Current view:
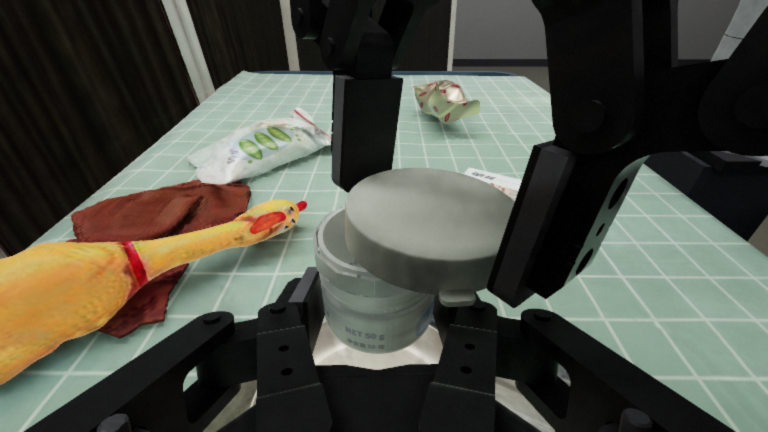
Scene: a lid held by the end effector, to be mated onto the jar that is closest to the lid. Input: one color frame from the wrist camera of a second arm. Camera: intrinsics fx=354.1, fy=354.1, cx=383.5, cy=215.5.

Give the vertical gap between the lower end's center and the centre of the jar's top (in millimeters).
13.0
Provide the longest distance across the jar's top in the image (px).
121
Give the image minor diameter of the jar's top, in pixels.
73
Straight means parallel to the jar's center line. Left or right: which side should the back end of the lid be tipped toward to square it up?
Left
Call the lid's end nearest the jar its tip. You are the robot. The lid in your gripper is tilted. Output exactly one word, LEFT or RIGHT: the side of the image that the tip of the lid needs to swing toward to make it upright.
RIGHT
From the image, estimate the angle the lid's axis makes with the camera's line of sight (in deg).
55
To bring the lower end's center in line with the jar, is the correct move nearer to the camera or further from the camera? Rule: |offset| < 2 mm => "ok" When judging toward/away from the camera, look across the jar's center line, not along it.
further
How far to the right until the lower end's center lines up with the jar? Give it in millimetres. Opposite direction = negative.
-18.1
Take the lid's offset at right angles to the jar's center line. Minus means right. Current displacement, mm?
-18.1 mm
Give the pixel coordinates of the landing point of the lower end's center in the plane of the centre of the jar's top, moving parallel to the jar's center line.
(427, 269)
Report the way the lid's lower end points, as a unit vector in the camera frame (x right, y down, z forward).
[-0.06, 0.85, 0.53]
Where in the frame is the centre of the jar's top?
(378, 230)
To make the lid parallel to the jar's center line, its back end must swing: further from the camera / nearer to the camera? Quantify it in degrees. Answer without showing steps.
3 degrees nearer
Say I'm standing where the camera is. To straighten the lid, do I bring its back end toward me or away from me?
Toward
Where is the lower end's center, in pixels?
(430, 239)
